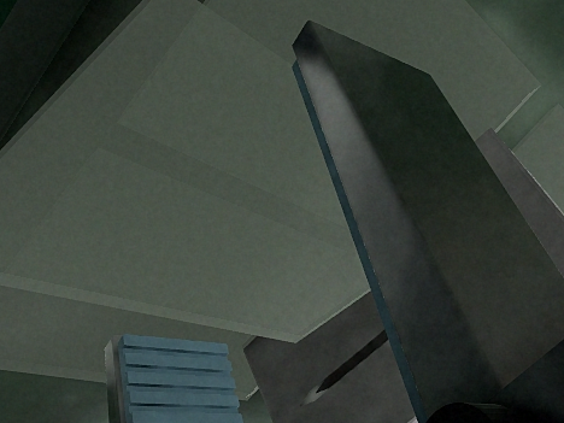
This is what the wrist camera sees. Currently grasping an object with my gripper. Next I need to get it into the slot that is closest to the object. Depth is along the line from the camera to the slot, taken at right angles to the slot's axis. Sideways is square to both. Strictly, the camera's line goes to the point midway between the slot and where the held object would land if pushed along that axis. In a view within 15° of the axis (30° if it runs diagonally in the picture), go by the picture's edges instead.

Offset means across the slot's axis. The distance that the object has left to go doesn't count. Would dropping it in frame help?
Yes

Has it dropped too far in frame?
No

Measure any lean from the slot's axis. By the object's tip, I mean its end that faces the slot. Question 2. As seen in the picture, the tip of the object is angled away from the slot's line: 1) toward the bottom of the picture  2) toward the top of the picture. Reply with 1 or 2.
2

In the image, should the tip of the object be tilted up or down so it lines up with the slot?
down

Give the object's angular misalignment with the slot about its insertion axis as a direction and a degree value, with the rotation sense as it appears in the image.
clockwise 8 deg

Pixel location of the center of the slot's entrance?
(405, 319)

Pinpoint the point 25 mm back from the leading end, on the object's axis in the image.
(323, 253)

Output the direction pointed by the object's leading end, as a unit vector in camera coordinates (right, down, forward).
[0.52, 0.20, 0.83]

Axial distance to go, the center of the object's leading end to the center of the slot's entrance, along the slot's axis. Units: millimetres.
14.7 mm

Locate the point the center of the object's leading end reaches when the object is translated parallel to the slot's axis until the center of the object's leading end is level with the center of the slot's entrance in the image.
(418, 294)

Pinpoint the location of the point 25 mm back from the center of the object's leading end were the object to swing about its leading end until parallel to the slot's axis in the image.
(327, 242)
